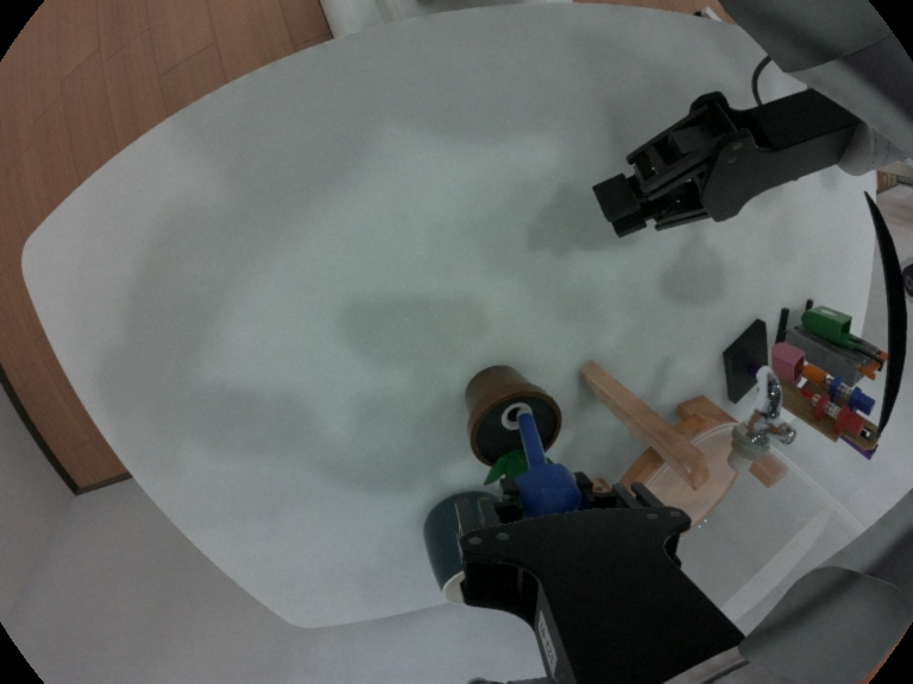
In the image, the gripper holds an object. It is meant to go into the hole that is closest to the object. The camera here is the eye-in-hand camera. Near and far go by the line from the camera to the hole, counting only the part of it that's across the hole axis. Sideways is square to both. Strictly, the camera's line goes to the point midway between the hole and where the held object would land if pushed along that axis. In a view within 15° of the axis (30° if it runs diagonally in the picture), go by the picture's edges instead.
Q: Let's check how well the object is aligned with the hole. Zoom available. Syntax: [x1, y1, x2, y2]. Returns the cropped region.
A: [480, 350, 600, 470]
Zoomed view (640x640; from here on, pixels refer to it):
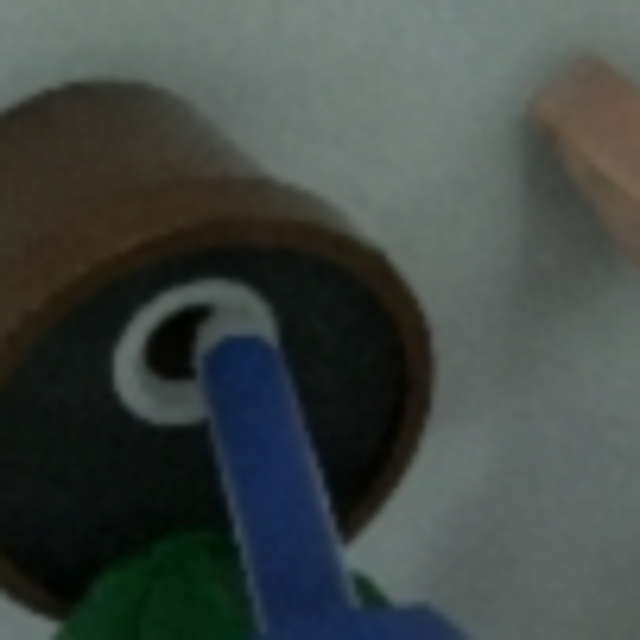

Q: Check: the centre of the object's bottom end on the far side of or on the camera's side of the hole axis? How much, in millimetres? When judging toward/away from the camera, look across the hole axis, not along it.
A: 2.4 mm to the camera's side

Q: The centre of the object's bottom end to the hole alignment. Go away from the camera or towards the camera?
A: Away
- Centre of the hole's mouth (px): (195, 354)
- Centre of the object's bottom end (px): (230, 333)
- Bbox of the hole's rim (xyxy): [139, 304, 250, 402]
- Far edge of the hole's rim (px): (218, 392)
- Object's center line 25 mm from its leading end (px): (266, 461)
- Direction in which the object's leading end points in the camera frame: [-0.02, -0.43, 0.90]
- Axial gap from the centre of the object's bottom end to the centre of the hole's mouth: 3.0 mm
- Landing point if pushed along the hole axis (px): (222, 321)
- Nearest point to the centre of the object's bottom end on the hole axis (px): (203, 367)
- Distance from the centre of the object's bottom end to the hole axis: 5.6 mm
